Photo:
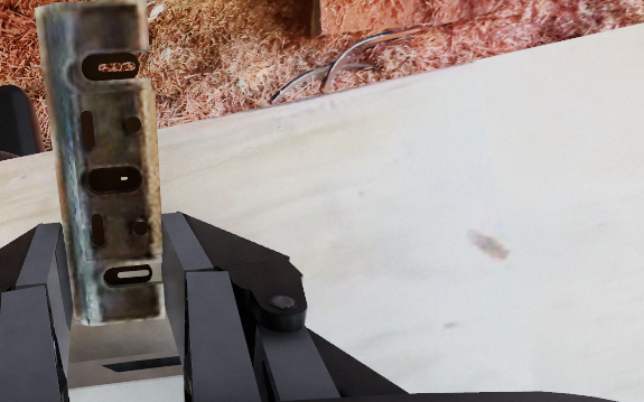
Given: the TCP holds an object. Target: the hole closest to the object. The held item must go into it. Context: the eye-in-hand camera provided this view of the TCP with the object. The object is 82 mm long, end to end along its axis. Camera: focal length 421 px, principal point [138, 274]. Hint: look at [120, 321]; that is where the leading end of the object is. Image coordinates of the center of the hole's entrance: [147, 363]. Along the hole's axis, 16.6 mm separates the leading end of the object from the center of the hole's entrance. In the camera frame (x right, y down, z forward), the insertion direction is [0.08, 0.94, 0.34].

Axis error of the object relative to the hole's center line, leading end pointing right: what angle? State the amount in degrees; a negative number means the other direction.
-1

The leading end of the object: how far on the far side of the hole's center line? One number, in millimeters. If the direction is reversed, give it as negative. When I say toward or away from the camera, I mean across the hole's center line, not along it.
-2.2

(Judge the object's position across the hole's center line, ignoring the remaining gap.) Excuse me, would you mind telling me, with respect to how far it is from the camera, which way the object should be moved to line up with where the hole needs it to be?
Farther from the camera

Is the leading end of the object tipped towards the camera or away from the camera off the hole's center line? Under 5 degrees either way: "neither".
neither

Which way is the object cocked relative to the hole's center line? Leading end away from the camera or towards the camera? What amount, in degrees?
towards, 1 degree
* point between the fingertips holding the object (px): [114, 263]
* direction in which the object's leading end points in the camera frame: [0.07, 0.95, 0.31]
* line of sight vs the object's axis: 66 degrees
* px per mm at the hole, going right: 3.2
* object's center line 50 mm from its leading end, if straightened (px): [101, 143]
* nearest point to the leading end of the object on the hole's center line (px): [143, 315]
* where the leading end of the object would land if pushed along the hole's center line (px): [125, 370]
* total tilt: 1 degree
